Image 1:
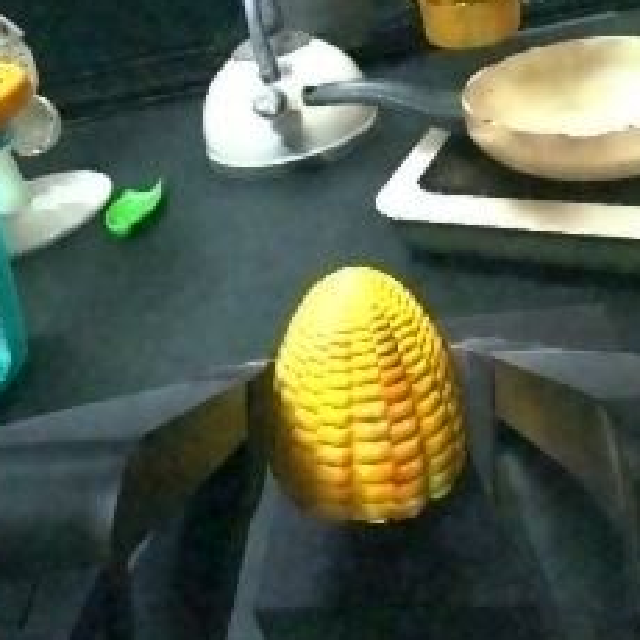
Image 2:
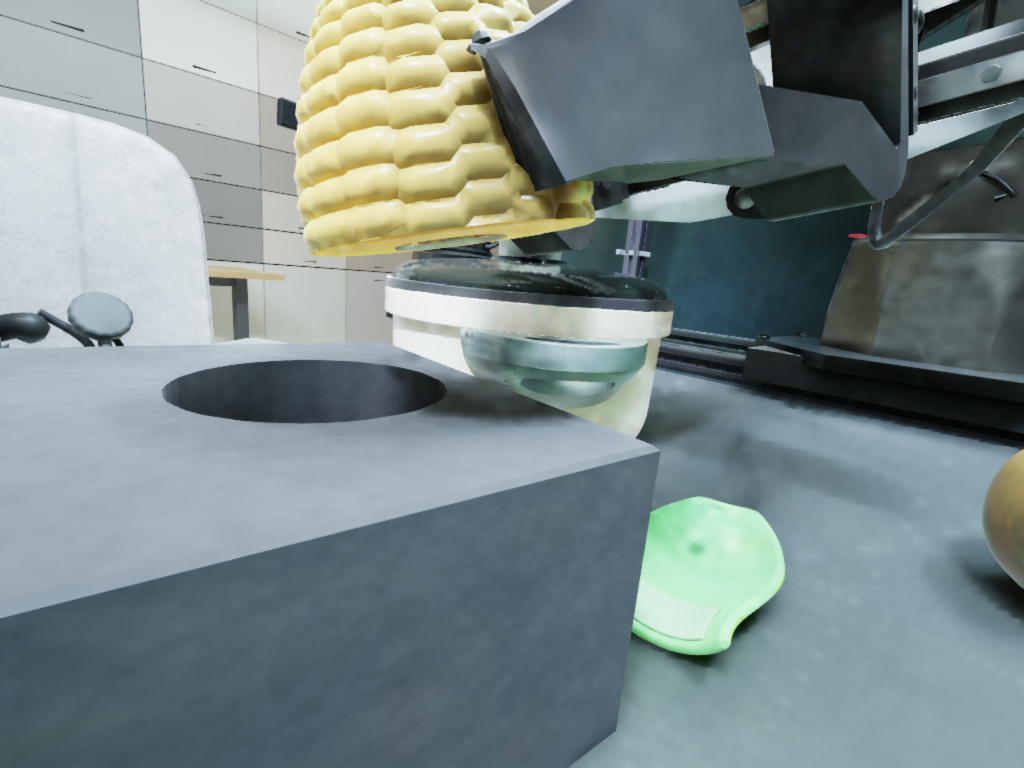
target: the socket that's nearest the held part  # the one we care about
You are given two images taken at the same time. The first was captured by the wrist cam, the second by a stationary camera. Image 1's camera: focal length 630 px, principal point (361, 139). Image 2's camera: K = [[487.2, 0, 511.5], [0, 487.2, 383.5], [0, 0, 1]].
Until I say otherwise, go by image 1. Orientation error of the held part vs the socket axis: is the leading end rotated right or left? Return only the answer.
left
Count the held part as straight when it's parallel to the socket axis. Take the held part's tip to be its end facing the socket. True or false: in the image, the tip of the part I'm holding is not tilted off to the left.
False
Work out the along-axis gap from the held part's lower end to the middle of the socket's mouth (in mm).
23.9
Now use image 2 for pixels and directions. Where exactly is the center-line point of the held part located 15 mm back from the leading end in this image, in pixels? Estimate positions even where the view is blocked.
(439, 128)
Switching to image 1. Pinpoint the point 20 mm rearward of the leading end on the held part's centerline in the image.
(360, 358)
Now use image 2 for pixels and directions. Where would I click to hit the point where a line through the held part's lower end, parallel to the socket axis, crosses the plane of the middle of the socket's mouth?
(446, 405)
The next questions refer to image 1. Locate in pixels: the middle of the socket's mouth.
(471, 463)
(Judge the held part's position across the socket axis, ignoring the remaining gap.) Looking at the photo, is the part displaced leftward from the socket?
Yes
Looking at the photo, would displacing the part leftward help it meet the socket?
No
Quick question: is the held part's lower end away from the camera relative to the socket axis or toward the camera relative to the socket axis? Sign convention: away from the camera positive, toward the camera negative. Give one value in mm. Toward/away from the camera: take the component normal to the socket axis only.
-9.7
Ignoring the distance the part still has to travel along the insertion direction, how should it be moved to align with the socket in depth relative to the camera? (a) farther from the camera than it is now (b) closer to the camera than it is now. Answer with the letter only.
a
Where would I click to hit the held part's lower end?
(368, 446)
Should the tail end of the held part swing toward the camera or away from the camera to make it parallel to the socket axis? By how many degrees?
8.9 degrees toward
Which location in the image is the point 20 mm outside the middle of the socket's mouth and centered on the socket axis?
(460, 399)
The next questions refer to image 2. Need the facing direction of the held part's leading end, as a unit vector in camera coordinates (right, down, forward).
[0.12, 0.96, 0.24]
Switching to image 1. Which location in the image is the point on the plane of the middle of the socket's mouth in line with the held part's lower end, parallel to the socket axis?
(389, 524)
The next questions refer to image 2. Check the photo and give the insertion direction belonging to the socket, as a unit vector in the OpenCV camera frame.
[-0.08, 0.97, 0.22]
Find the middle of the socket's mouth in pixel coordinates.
(318, 384)
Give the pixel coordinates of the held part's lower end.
(456, 243)
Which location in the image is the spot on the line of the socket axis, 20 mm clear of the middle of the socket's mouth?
(318, 259)
